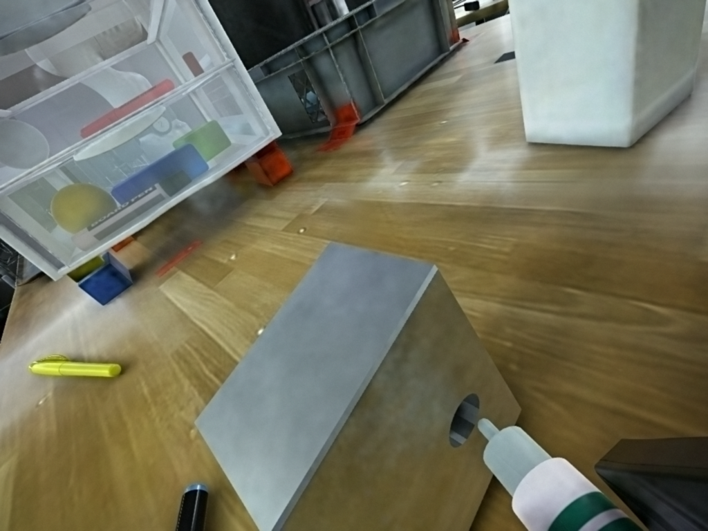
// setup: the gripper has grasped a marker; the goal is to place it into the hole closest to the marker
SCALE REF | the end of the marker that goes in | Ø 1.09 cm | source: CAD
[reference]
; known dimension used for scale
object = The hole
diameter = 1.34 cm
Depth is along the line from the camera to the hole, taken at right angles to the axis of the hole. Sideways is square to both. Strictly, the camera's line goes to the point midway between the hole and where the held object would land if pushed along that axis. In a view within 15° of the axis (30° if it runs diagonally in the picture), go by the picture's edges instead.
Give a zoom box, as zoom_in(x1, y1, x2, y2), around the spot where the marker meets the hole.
zoom_in(400, 261, 670, 531)
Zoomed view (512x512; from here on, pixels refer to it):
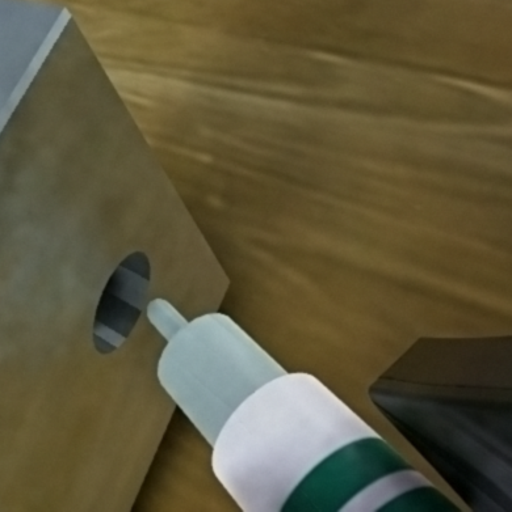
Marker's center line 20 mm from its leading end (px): (287, 450)
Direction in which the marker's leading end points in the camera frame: [-0.33, -0.30, 0.90]
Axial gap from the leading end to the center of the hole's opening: 2.8 mm
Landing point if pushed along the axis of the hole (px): (131, 292)
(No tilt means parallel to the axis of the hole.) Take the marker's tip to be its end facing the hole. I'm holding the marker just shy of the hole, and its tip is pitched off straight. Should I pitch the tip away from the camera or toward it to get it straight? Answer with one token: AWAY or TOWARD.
TOWARD
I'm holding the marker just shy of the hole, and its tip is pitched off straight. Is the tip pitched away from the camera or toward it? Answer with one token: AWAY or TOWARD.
AWAY
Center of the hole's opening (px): (123, 302)
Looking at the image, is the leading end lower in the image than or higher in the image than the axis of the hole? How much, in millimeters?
Higher, 1.6 mm
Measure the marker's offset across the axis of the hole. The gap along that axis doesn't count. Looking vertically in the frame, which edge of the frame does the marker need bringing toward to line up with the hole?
The bottom edge
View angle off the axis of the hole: 69°
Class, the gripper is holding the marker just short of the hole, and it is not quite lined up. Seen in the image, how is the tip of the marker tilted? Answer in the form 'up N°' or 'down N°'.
up 17°
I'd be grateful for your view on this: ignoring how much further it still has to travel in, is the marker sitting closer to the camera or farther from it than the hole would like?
farther
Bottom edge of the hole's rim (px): (101, 354)
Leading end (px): (151, 303)
